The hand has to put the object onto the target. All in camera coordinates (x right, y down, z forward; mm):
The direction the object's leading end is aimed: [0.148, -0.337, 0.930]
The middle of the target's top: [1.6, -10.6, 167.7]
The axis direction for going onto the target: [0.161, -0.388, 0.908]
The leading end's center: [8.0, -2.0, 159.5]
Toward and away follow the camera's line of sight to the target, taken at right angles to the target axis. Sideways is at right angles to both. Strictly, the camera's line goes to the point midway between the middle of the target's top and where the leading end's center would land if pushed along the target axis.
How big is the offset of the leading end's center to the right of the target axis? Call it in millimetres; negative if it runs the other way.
9.1
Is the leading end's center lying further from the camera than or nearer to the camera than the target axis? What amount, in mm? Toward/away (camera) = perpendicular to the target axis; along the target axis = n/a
Further, 1.8 mm
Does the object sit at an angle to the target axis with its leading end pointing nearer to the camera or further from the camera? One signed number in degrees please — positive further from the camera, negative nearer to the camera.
3.3
